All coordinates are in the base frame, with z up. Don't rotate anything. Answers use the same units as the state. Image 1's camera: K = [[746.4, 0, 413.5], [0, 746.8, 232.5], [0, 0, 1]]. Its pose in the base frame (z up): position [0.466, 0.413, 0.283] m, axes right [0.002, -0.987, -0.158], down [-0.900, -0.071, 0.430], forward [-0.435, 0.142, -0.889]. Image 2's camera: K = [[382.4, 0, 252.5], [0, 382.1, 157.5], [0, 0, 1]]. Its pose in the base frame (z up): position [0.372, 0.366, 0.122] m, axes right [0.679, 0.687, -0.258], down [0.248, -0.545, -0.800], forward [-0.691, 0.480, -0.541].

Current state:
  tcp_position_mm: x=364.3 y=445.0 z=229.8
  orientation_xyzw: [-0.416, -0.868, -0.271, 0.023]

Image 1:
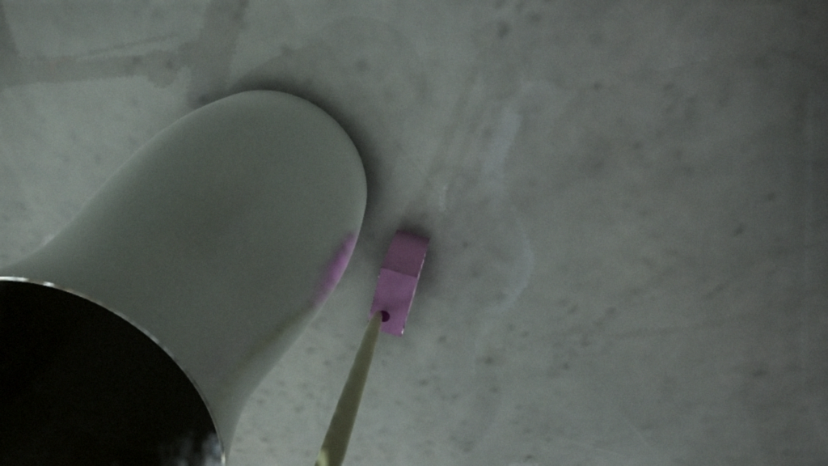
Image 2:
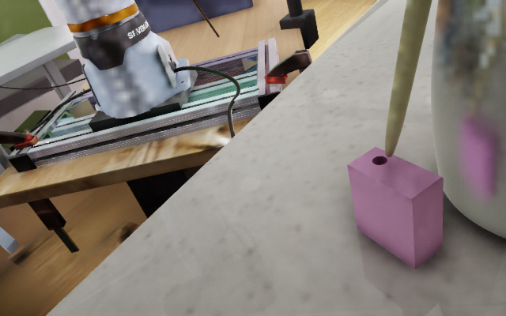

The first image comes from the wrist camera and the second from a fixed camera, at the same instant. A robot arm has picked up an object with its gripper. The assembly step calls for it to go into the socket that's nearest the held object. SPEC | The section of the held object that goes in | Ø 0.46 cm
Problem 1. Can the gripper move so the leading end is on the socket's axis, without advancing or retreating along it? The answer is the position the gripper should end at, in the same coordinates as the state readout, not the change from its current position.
x=361.6 y=443.5 z=229.8
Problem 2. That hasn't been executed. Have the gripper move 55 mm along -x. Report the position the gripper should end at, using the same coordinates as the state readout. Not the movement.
x=309.3 y=445.0 z=229.8
